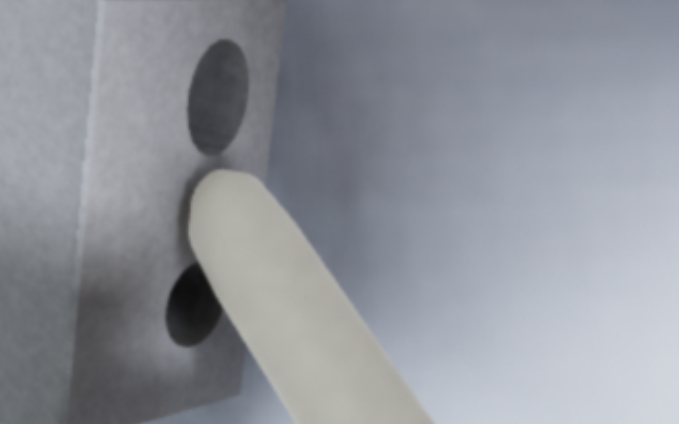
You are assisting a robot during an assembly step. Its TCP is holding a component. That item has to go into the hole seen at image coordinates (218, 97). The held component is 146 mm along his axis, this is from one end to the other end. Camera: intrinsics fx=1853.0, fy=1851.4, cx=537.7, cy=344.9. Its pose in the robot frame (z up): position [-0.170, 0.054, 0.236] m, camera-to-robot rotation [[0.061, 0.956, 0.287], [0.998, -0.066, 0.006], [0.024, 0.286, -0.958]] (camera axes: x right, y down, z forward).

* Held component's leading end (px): (213, 196)
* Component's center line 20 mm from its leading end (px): (284, 301)
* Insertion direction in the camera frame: [-0.85, -0.27, 0.45]
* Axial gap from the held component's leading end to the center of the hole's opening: 2.1 mm
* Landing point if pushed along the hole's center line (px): (199, 191)
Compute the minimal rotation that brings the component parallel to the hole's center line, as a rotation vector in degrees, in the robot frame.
[-27, -4, 16]
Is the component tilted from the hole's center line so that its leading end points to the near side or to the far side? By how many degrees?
20.8 degrees to the far side
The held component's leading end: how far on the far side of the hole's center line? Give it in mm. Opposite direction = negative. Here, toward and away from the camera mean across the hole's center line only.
1.0
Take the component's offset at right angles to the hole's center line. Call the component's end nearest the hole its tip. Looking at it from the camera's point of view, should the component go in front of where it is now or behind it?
front
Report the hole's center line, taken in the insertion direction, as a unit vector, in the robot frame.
[-0.18, -0.83, -0.53]
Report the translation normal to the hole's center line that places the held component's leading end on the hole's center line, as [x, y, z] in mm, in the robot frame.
[-9.9, 3.0, -1.4]
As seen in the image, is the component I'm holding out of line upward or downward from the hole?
downward
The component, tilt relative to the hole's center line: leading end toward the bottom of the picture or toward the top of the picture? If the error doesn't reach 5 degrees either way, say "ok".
Up
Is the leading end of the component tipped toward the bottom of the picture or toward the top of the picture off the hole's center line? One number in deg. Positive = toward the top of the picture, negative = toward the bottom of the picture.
23.8
